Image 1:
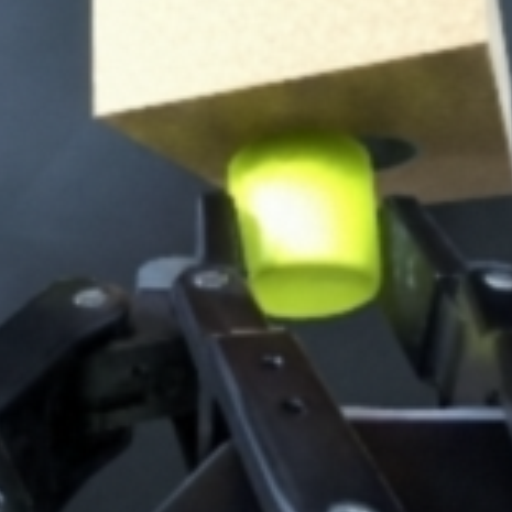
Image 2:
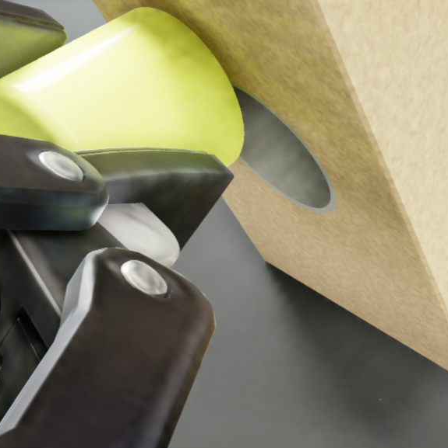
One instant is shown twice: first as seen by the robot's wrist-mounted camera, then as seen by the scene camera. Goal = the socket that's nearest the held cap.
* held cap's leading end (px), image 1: (298, 169)
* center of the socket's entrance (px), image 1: (346, 157)
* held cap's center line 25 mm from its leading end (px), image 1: (305, 272)
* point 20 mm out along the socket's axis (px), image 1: (351, 241)
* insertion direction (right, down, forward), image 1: [-0.02, -0.99, 0.13]
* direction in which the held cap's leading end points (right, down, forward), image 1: [0.01, -0.91, 0.41]
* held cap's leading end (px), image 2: (180, 90)
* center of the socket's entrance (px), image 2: (265, 146)
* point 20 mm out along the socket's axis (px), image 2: (190, 221)
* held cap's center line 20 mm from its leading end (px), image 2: (88, 146)
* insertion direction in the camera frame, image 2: [0.63, -0.71, 0.33]
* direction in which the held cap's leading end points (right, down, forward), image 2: [0.61, -0.55, 0.57]
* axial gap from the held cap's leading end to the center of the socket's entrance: 5.8 mm
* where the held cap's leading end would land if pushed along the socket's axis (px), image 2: (203, 69)
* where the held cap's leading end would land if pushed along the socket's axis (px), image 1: (297, 143)
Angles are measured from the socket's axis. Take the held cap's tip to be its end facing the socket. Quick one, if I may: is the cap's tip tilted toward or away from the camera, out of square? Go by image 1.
Away
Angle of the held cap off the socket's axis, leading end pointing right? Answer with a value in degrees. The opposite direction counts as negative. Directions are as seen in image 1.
-1
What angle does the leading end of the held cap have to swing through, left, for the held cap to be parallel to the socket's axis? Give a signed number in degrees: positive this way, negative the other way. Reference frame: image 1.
-1
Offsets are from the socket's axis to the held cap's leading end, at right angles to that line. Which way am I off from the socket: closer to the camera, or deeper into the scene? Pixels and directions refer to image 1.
Closer to the camera.
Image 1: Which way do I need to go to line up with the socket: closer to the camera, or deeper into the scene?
Deeper into the scene.
